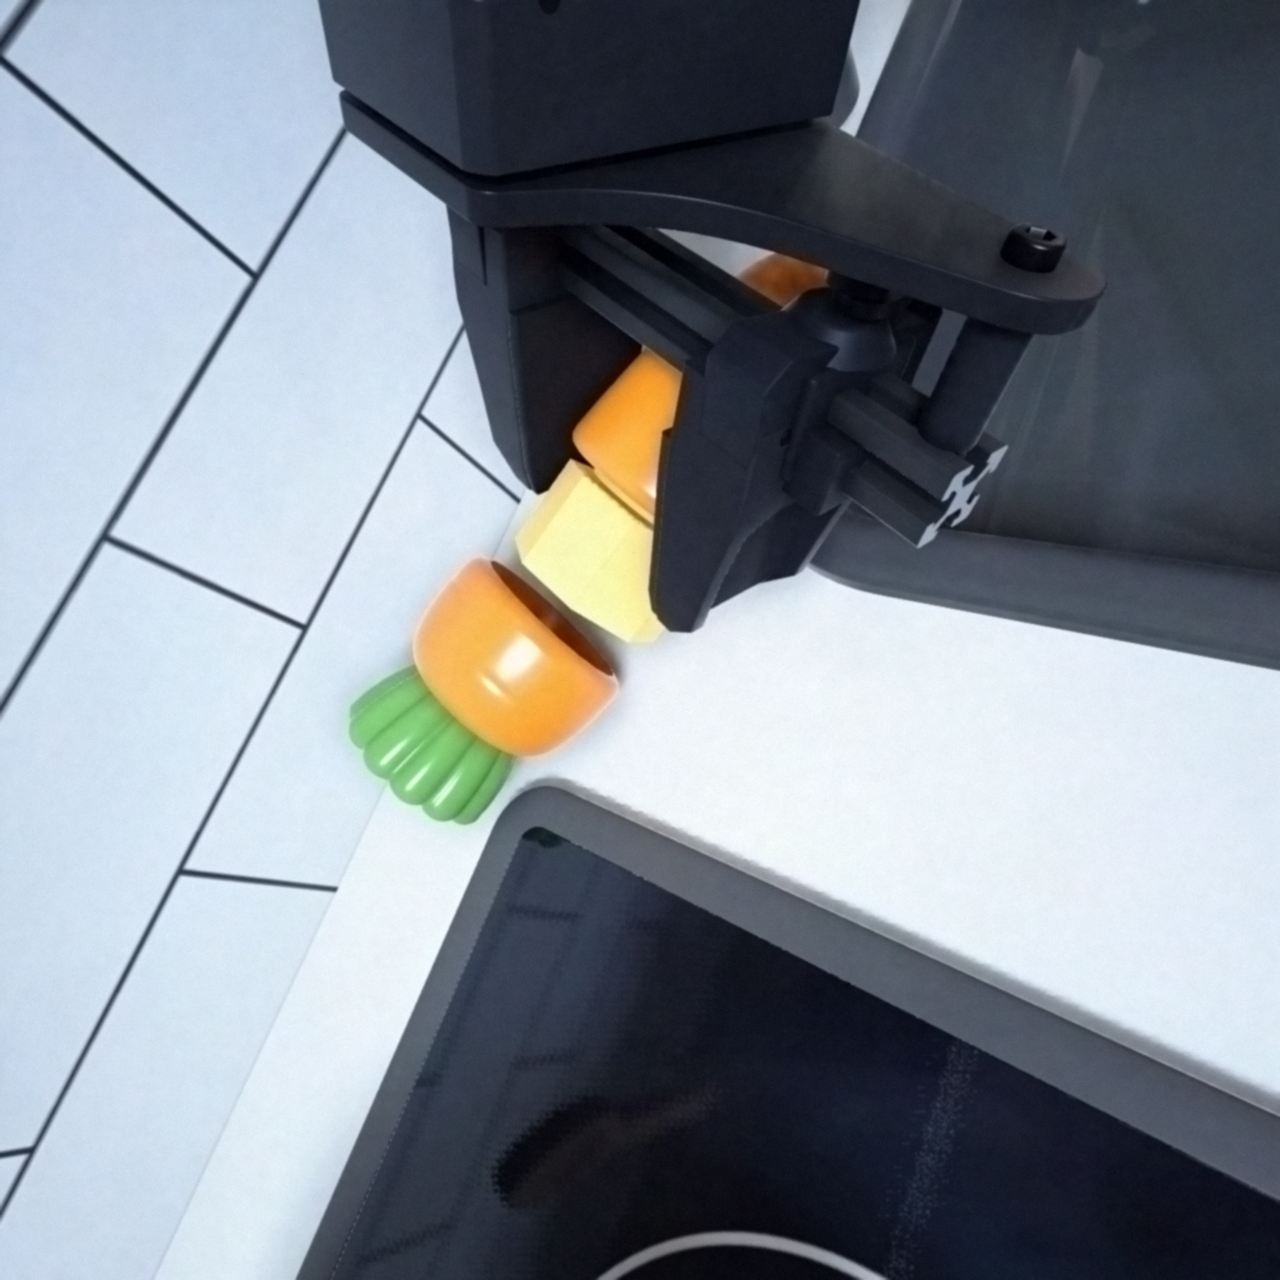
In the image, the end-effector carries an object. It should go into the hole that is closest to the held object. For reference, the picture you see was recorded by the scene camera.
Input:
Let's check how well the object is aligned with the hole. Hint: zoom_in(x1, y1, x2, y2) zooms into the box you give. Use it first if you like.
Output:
zoom_in(400, 260, 1030, 890)
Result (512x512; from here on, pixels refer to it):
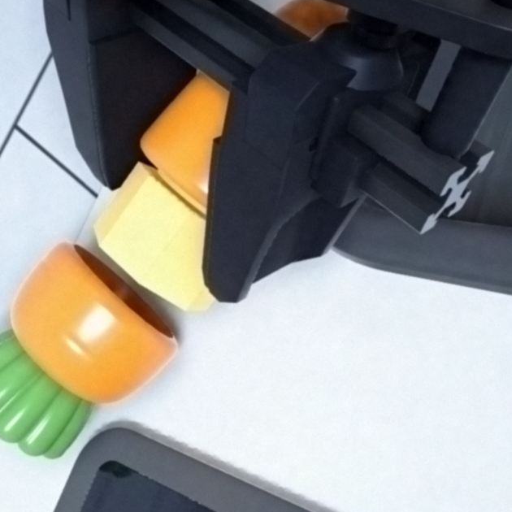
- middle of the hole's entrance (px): (124,291)
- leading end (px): (150,268)
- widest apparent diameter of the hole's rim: 136 px
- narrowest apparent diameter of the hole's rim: 16 px
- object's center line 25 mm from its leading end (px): (217,179)
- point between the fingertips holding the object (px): (197,200)
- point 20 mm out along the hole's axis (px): (185,227)
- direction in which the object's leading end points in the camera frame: [-0.60, 0.76, 0.24]
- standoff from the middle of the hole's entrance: 8 mm
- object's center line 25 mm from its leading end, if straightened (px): (227,188)
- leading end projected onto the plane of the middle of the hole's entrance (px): (126,293)
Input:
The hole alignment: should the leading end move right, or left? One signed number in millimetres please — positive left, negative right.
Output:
+1
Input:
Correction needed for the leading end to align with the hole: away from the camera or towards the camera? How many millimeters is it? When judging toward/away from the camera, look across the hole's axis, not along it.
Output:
0 mm
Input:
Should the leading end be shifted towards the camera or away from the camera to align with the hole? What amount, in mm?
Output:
0 mm
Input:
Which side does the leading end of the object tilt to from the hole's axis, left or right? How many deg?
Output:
7° right
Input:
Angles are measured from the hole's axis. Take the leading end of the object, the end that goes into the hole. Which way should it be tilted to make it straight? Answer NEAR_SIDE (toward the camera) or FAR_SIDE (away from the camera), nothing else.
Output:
NEAR_SIDE
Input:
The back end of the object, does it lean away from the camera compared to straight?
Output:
No
